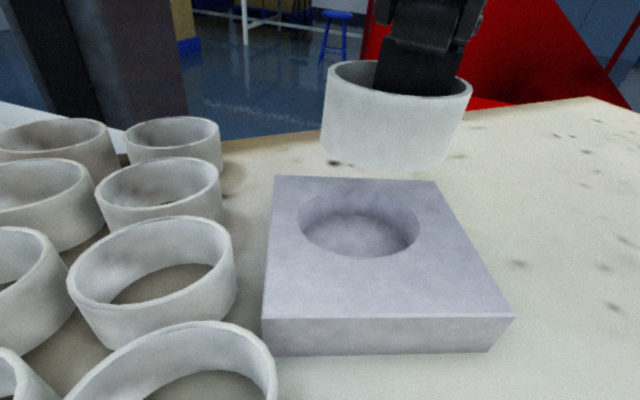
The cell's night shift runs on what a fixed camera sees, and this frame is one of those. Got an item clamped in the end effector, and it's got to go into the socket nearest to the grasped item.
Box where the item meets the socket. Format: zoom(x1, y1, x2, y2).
zoom(190, 40, 510, 360)
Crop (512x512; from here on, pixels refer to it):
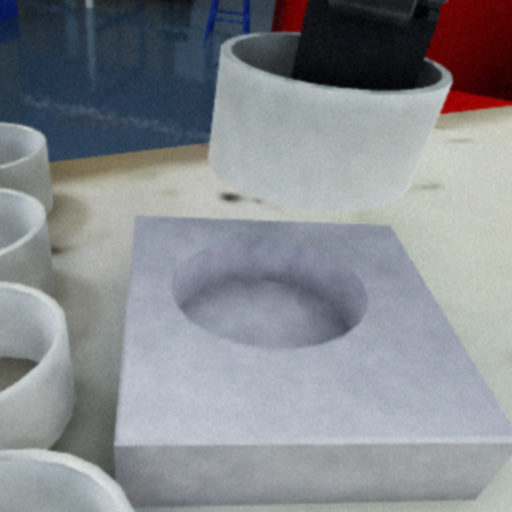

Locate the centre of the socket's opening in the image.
(270, 287)

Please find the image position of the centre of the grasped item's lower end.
(309, 167)

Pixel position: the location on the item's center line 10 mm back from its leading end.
(324, 110)

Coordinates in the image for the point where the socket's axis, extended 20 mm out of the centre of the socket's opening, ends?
(291, 191)

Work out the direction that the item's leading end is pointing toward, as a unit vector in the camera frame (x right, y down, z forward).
[-0.10, 0.79, 0.61]

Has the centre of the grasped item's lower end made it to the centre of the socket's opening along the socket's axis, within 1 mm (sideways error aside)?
No

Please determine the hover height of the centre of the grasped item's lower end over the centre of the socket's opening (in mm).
20.4

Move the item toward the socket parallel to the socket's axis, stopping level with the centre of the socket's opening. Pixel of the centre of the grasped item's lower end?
(287, 262)

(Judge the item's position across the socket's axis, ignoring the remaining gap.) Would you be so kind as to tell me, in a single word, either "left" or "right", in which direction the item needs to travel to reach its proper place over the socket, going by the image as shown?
left

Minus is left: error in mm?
2.0 mm

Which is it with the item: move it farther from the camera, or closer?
Move it closer to the camera, 8.5 mm.

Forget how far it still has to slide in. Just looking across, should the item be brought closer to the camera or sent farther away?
closer
